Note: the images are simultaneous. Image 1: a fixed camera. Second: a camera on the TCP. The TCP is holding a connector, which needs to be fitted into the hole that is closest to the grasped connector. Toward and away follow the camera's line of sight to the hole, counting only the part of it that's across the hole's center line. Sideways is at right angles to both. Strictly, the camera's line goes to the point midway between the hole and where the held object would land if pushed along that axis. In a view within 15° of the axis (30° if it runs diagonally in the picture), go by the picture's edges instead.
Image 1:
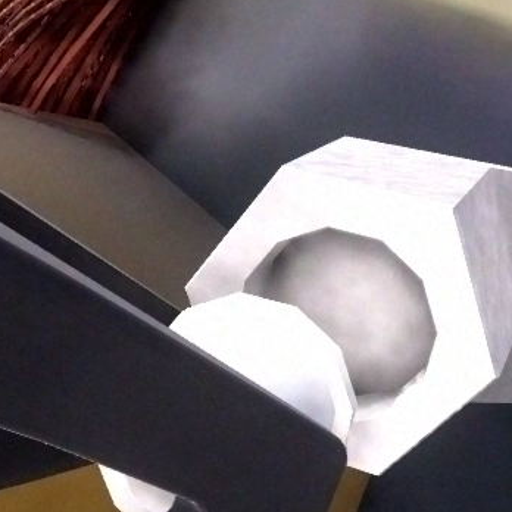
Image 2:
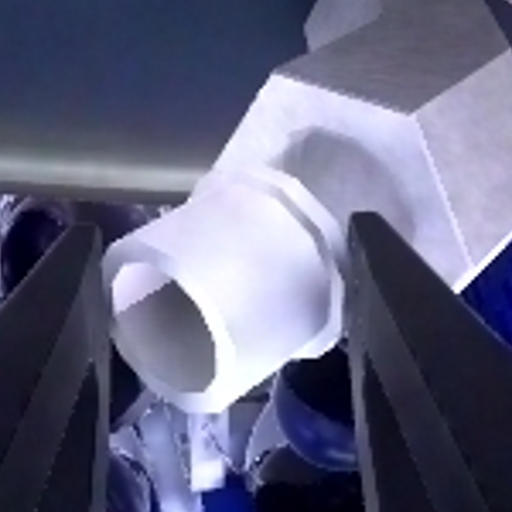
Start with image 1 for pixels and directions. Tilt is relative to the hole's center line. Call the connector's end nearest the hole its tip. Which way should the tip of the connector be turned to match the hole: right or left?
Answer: Right
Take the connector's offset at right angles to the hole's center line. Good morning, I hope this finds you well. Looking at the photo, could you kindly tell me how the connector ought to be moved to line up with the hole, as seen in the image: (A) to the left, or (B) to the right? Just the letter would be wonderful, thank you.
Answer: B
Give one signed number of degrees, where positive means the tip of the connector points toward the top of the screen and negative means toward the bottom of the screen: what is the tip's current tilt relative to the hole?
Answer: -2
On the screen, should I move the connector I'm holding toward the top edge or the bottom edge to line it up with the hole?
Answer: top
